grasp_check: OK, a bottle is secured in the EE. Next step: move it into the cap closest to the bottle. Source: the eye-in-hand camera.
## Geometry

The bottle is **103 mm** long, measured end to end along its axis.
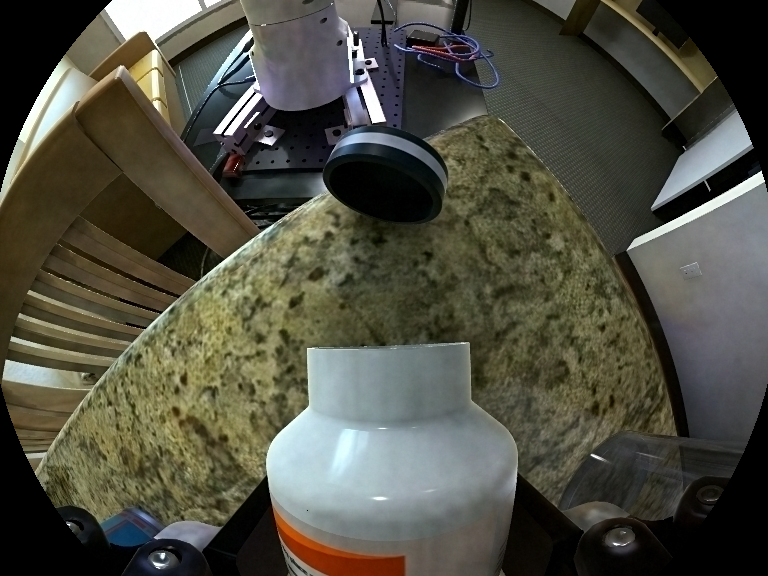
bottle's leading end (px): (388, 346)
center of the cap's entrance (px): (380, 195)
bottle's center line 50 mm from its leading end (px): (394, 547)
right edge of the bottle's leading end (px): (463, 342)
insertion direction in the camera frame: [0.29, -0.94, 0.18]
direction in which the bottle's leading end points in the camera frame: [-0.03, -0.98, 0.20]
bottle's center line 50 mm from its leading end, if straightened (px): (326, 537)
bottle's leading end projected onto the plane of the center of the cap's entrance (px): (439, 166)
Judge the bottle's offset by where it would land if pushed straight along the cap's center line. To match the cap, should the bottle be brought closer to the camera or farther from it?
Farther
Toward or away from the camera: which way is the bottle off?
Toward the camera
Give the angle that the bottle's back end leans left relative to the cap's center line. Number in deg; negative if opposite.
-18
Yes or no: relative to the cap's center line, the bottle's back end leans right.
yes
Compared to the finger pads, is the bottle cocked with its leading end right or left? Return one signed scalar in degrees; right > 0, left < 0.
0
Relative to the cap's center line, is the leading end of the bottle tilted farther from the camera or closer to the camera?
farther
